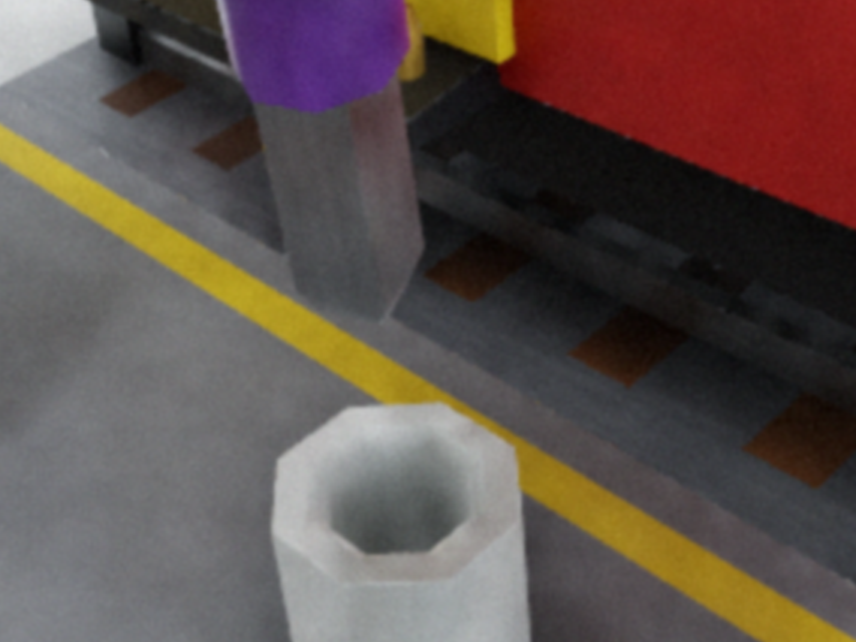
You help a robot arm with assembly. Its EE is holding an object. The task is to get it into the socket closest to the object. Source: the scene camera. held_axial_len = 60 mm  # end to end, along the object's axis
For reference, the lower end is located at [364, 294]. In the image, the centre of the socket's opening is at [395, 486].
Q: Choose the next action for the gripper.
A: Swing the object's upper end 2° to the right and 7° further from the camera, pivoting on its lower end. Shift the object 2.2 mm further from the camera. Then guide it straight in.
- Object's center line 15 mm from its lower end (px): [338, 154]
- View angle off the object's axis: 45°
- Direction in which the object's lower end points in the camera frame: [0.17, 0.77, 0.62]
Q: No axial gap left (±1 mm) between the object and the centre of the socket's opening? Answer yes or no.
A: No
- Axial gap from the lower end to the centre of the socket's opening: 24.0 mm
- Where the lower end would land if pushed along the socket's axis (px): [391, 505]
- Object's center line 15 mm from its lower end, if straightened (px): [345, 139]
